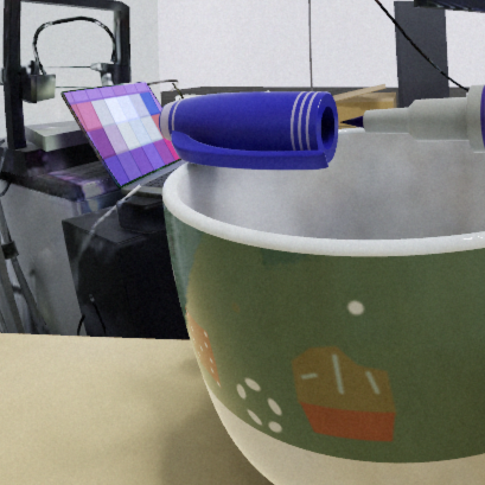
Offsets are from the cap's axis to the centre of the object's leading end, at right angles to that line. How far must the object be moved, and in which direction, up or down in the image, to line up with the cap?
1.5 mm down

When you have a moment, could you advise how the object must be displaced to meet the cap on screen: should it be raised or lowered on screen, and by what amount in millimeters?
Lowered, 1.5 mm

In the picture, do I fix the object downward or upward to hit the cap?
Fix it downward in the picture.

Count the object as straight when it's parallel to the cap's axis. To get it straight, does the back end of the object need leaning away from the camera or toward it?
Away from the camera

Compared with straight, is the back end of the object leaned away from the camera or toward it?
Toward the camera

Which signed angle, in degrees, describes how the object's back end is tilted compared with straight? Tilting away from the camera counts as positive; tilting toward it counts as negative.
-8°

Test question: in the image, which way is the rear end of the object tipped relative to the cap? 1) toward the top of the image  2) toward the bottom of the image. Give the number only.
1
